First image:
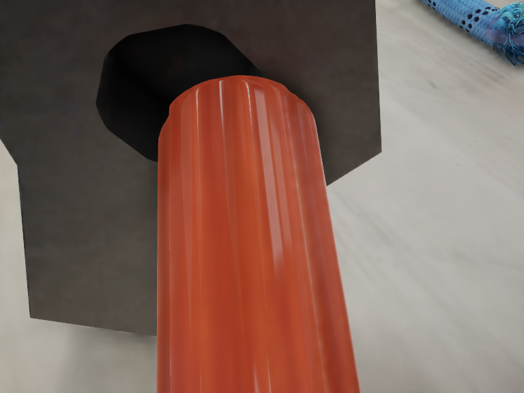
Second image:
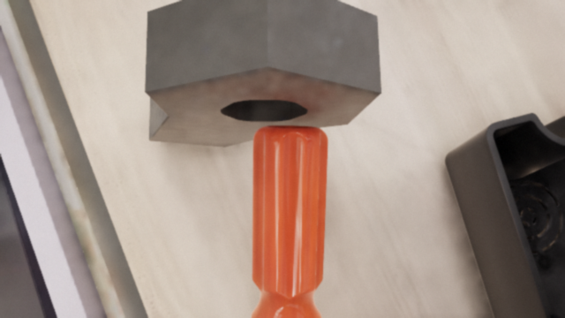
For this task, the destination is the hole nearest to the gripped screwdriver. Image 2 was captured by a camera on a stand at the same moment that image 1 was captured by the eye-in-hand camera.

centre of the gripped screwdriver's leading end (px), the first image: [235, 116]
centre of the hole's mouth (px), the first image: [182, 101]
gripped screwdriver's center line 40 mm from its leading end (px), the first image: [251, 317]
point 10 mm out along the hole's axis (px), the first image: [179, 132]
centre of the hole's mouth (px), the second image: [264, 111]
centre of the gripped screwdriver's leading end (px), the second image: [290, 126]
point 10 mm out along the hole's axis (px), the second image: [264, 137]
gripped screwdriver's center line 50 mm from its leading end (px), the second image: [288, 248]
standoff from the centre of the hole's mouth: 5.4 mm
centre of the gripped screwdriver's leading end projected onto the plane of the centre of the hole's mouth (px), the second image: [290, 113]
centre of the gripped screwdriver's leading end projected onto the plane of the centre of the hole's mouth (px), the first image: [235, 100]
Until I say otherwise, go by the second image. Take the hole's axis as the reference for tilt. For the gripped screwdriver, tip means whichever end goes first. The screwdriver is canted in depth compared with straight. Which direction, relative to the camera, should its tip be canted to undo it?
Away from the camera
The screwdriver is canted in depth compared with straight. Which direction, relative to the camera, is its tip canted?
Toward the camera
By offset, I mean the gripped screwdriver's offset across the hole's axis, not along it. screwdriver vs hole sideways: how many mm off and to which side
10.2 mm, right
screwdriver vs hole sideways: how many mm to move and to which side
10.2 mm, left
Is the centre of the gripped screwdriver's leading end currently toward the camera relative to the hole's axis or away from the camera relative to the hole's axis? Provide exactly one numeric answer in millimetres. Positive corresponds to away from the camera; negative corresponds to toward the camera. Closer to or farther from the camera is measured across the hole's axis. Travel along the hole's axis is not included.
2.5
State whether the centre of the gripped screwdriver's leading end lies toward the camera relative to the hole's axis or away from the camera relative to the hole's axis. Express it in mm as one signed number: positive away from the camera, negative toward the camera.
2.5
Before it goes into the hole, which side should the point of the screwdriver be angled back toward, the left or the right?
It should be angled back toward the left.
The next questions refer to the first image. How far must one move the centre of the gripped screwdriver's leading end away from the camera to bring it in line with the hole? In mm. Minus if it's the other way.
0.8
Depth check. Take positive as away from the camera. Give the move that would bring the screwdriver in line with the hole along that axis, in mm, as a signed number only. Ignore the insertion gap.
+0.8
